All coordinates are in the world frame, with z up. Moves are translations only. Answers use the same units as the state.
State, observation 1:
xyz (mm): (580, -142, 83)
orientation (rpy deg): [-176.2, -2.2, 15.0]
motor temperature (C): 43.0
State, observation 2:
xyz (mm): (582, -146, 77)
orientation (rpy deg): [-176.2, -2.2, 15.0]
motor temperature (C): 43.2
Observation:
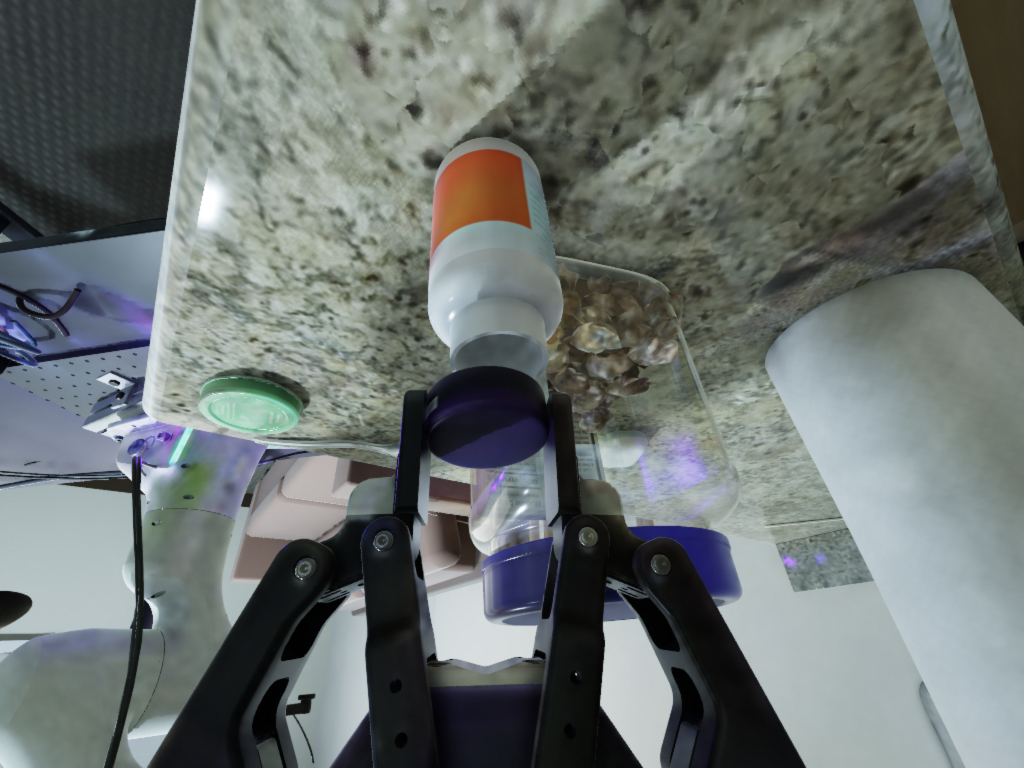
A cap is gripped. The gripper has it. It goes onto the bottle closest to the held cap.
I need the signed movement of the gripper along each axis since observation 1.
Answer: (2, -4, -6)

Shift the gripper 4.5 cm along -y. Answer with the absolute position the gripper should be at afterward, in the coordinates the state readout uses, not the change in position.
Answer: (582, -191, 77)

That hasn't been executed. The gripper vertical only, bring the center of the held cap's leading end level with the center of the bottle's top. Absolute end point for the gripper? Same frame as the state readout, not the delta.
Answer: (582, -146, 64)

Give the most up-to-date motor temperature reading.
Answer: 43.2 C
